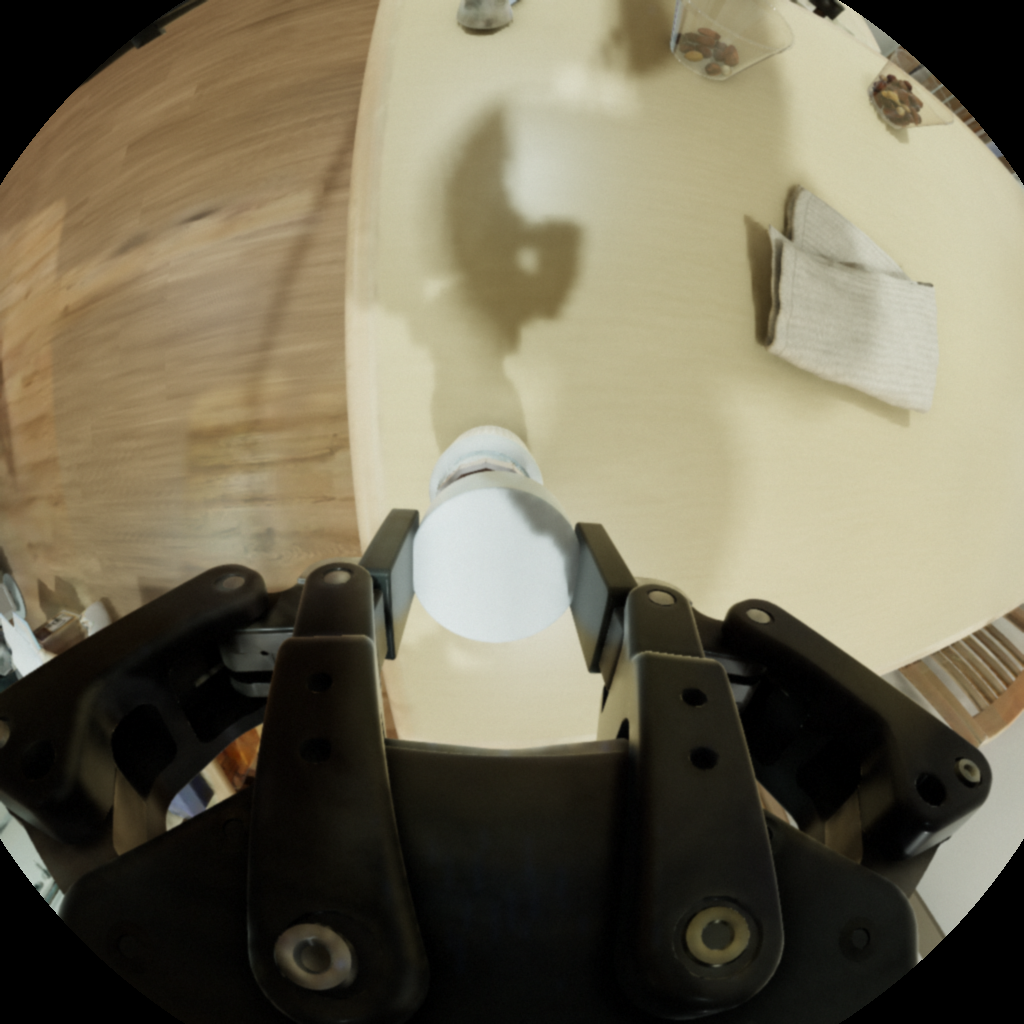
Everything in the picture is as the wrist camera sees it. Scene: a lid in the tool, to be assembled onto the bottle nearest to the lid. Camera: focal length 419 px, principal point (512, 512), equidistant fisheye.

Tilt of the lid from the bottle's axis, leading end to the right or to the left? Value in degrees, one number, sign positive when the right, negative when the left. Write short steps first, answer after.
Leading end at (495, 546)
10 mm back along its center line: (495, 561)
If it were straight, that would be at (496, 559)
The difference has a component of 0.3 px to the left
At about 3.8 px/mm, that's 0.3 / 3.8 = 0.1 mm
Its tail end leans asin(0.1 / 10) = 1° that way, so its leading end points to the right
=> 1
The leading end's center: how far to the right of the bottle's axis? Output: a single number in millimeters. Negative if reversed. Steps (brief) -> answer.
Leading end at (495, 546), bottle at (486, 515)
Gap along the axis ≈ 30.7 mm
Pushed straight on, it lands at (495, 515)
Its miss has a component of 9.0 px to the right
Scale that way ≈ 2.82 px/mm
Offset = 9.0 / 2.82 = 3.2 mm
=> 3.2
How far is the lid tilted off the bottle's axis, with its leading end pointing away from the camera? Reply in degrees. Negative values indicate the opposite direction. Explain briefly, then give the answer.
If it were straight, the lid would be seen about 21° from end-on
It's seen about 23° from end-on
Its tail end leans 23 - 21 = 2° further from the camera, so its leading end points nearer to the camera
=> -2
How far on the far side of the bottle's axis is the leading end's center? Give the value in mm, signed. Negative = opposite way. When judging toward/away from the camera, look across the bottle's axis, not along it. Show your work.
Leading end at (495, 546), bottle at (486, 515)
Gap along the axis ≈ 30.7 mm
Pushed straight on, it lands at (495, 515)
Its miss has a component of 0.2 px further from the camera
Scale that way ≈ 2.7 px/mm
Offset = 0.2 / 2.7 = 0.1 mm
=> 0.1
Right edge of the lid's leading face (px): (572, 548)
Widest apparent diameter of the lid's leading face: 153 px
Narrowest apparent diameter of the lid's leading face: 141 px
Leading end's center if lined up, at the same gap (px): (484, 545)
